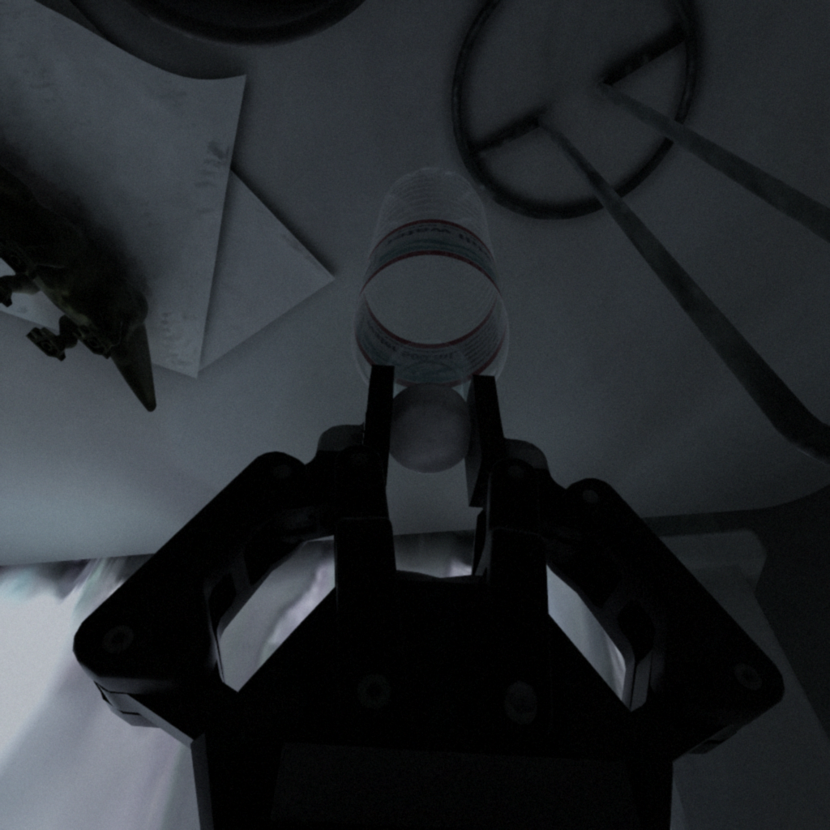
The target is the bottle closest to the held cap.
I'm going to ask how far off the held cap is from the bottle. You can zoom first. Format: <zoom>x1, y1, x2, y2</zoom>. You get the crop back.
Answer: <zoom>320, 280, 500, 460</zoom>
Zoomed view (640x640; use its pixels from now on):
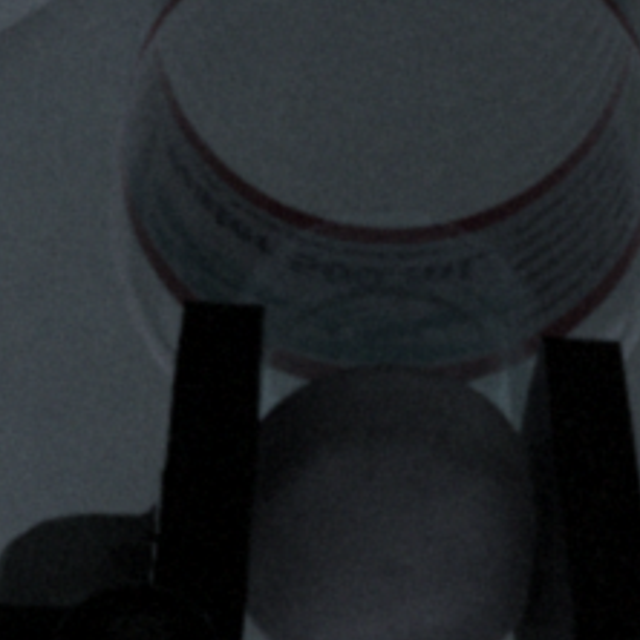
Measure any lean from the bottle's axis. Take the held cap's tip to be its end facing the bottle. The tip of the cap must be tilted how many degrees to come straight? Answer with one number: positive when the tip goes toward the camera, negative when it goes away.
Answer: +10°
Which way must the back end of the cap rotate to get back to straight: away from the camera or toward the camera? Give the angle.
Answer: Away from the camera, 10°
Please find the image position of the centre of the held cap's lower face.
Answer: x=383, y=501
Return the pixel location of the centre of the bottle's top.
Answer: x=385, y=399
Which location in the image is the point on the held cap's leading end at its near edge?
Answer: x=383, y=364
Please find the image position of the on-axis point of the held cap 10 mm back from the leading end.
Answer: x=387, y=557
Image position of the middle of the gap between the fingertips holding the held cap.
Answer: x=389, y=397
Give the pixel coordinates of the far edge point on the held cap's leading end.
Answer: x=382, y=629
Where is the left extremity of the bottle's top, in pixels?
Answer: x=238, y=398
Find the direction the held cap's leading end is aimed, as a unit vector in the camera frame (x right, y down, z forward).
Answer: [-0.02, -0.47, 0.88]
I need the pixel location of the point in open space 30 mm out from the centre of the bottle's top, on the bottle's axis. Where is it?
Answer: x=382, y=607
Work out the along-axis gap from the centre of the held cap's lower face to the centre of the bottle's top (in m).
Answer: 0.0155
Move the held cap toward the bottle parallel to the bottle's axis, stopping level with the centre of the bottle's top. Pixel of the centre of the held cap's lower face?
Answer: x=384, y=401
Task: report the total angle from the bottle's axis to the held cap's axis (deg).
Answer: 10
